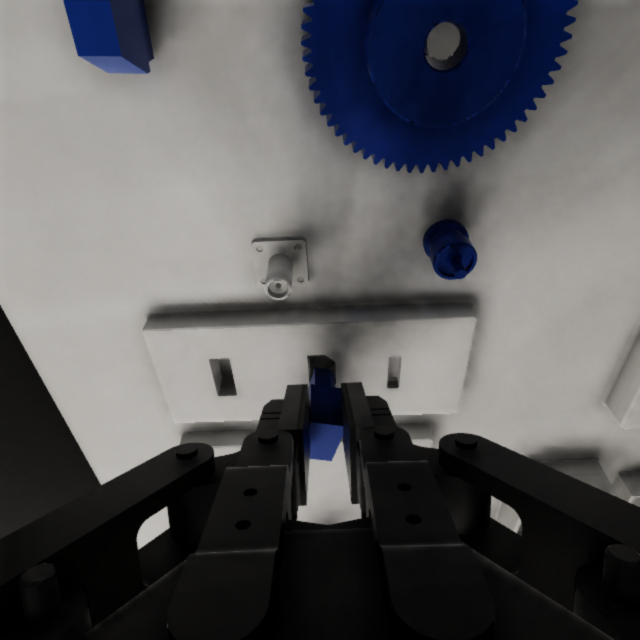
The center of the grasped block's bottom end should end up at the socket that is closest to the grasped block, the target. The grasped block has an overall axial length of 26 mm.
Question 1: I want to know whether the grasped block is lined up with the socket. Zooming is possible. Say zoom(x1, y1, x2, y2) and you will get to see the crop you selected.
zoom(240, 340, 370, 470)
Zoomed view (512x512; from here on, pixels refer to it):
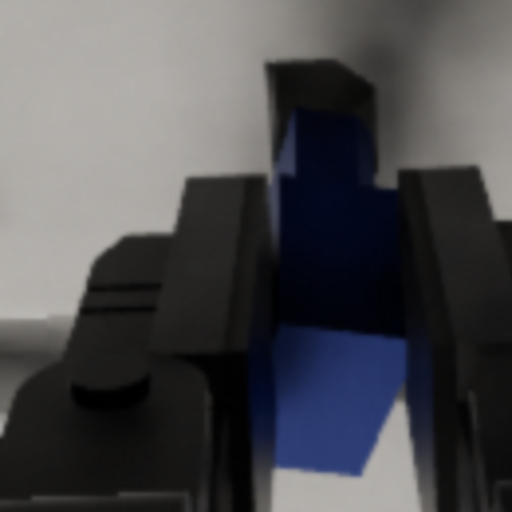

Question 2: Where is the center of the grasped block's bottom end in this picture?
(316, 169)

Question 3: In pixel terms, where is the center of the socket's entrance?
(322, 133)

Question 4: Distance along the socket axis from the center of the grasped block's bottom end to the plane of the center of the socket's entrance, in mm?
1.2 mm

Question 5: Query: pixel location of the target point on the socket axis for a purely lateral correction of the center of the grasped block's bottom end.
(323, 142)

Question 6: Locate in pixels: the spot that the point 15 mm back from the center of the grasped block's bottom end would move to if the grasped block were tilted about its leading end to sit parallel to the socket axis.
(318, 289)

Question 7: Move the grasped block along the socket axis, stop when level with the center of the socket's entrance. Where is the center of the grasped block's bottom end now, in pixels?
(316, 160)

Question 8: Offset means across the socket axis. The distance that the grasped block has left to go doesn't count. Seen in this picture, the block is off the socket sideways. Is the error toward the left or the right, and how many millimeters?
Toward the left, 0.6 mm

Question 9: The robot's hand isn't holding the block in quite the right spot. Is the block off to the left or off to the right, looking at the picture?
It's off to the left.

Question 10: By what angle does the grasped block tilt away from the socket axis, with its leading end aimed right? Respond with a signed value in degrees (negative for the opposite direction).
0

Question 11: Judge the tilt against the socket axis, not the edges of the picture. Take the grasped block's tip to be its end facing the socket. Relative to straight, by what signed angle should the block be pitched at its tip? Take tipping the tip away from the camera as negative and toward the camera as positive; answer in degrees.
-4°

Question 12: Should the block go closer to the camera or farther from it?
Closer

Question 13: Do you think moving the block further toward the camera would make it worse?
No

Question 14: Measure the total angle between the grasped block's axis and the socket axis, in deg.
4
